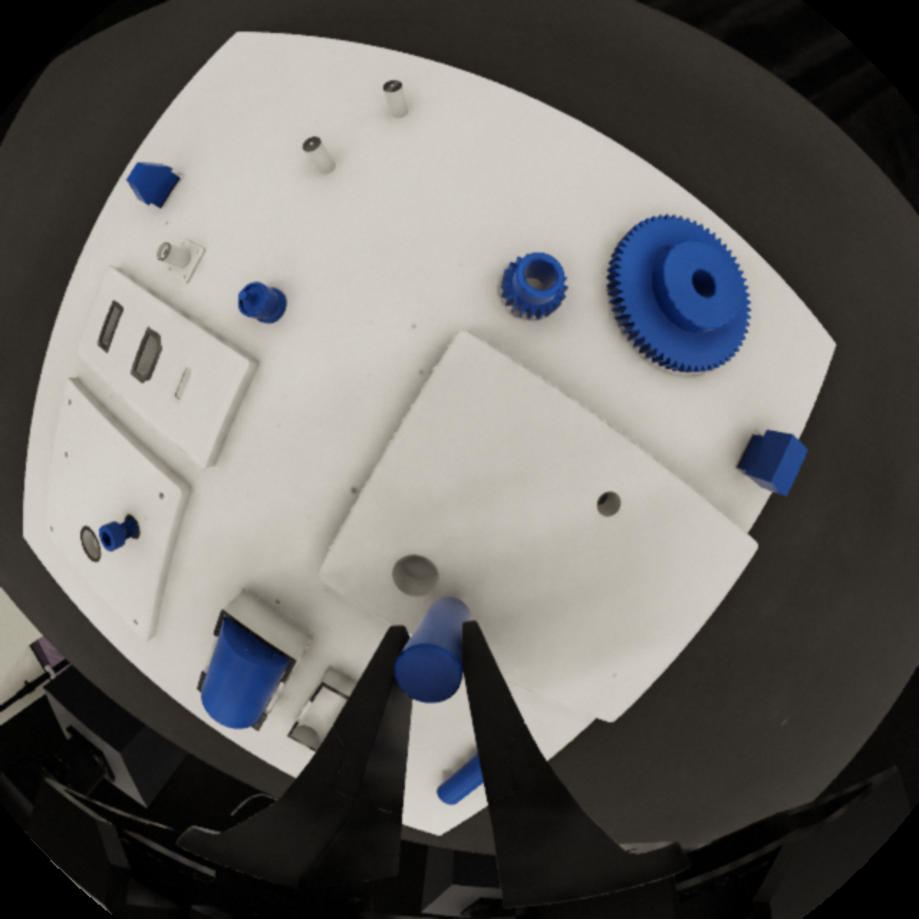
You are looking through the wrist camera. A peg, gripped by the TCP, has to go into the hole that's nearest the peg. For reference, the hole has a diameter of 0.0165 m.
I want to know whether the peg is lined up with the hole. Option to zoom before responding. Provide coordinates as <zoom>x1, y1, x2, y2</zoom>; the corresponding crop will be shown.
<zoom>290, 480, 600, 790</zoom>
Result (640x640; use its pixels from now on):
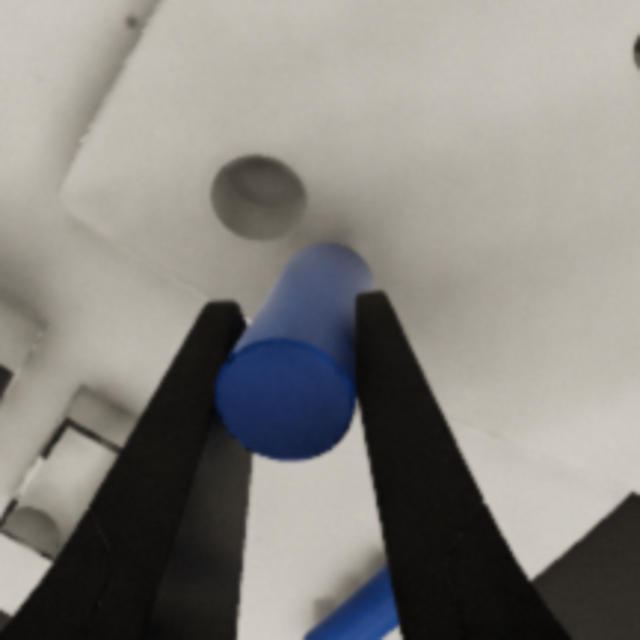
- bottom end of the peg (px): [327, 286]
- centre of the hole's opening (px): [258, 199]
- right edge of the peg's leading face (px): [373, 296]
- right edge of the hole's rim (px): [305, 209]
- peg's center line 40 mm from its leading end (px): [295, 370]
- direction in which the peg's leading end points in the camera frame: [0.08, 0.12, 0.99]
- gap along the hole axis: 6.9 mm
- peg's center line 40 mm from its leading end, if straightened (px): [309, 441]
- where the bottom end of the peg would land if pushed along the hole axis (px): [330, 265]

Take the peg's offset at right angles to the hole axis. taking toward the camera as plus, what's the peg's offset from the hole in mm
-10.3 mm

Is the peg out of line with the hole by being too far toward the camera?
No

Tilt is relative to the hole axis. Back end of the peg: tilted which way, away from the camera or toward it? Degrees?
Toward the camera, 15°
